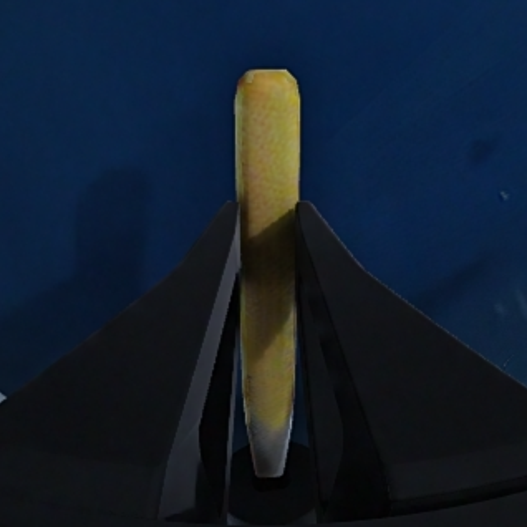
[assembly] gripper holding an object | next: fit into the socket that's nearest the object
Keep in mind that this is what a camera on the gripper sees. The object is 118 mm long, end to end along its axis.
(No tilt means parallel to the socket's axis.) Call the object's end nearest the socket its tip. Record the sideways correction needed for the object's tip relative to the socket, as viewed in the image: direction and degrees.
Right, 8°
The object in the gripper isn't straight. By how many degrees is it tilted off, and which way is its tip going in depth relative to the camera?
5°, tip toward the camera
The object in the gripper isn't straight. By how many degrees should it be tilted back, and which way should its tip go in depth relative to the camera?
5°, tip away from the camera
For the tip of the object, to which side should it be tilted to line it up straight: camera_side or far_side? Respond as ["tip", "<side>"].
["tip", "far_side"]
